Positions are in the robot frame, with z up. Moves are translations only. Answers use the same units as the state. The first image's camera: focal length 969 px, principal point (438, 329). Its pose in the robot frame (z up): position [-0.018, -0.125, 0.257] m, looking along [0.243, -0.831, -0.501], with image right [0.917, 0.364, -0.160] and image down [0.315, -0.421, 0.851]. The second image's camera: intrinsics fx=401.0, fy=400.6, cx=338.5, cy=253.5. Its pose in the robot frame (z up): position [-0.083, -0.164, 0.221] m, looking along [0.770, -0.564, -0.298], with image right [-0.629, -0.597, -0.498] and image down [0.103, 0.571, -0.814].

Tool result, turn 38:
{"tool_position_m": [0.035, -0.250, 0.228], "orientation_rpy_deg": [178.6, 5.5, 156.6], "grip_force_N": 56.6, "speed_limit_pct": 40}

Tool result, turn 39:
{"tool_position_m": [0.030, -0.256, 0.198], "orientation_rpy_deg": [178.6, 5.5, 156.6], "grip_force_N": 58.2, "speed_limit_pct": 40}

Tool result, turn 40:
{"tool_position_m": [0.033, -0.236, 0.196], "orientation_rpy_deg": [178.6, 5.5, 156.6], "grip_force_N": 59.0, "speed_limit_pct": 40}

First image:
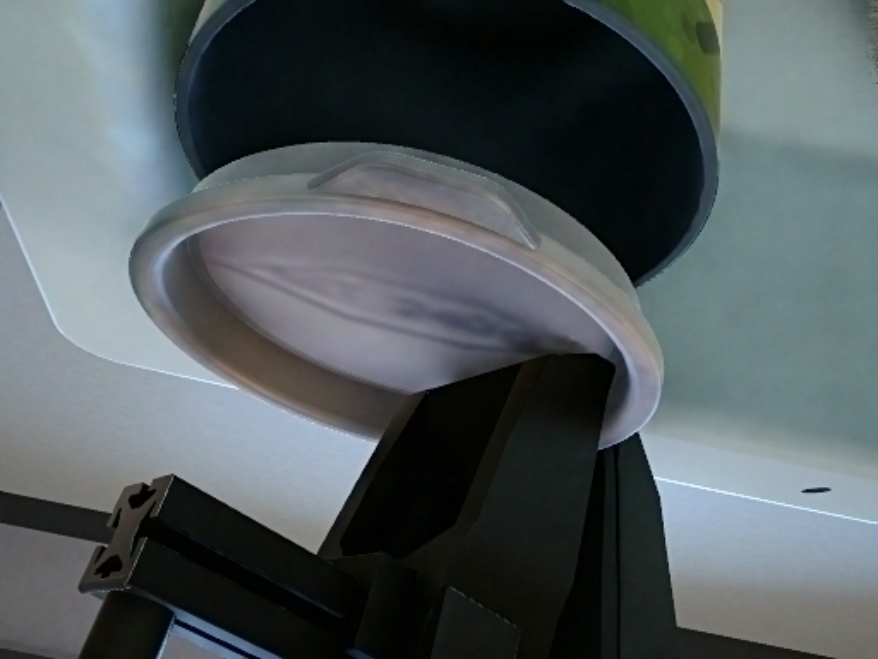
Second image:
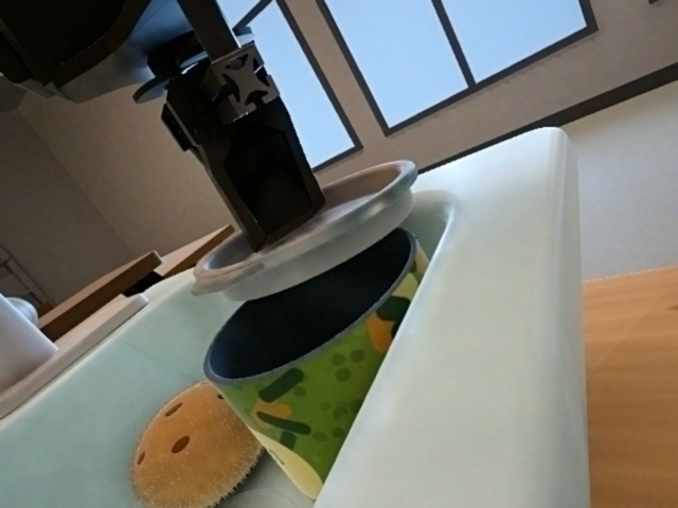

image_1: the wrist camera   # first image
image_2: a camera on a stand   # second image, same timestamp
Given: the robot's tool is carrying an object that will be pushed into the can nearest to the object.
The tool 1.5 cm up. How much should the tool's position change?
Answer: [0.000, 0.000, 0.015]

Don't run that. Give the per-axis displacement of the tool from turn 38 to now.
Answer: [-0.002, 0.014, -0.032]

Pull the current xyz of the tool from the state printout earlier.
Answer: [0.033, -0.236, 0.196]
